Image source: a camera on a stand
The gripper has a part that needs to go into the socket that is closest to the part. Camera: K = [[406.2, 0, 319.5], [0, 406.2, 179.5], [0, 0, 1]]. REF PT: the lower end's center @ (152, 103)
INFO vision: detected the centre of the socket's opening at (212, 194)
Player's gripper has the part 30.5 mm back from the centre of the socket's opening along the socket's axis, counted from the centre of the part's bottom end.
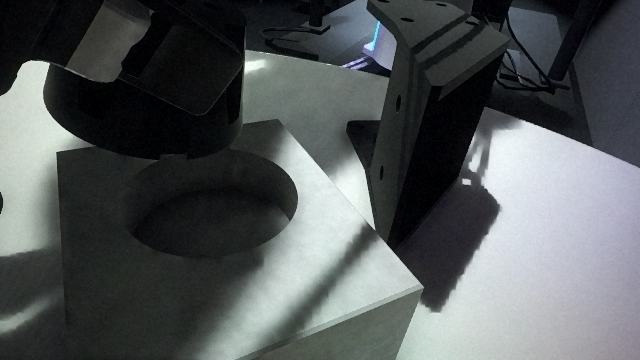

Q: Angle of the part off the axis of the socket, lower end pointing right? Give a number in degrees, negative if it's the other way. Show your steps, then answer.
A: Lower end at (152, 103)
10 mm back along its center line: (156, 77)
If it were straight, that would be at (148, 75)
The difference has a component of 7.4 px right
At about 3.25 px/mm, that's 7.4 / 3.25 = 2.3 mm
Its back end leans asin(2.3 / 10) = 13° that way, so its lower end points left
=> -13

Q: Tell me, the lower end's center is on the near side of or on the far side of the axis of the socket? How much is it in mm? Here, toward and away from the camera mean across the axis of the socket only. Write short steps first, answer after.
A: Lower end at (152, 103), socket at (212, 194)
Gap along the axis ≈ 30.5 mm
Pushed straight in, it lands at (163, 174)
Its miss has a component of 24.2 px to the far side
Scale that way ≈ 1.57 px/mm
Offset = 24.2 / 1.57 = 15.4 mm
=> far side, 15.4 mm

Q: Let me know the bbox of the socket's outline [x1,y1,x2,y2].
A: [119, 148, 297, 257]

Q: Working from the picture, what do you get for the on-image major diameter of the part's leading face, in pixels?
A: 202 px

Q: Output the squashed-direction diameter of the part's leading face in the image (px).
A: 97 px

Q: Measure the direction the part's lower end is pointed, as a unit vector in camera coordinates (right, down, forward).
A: [-0.35, 0.75, 0.57]
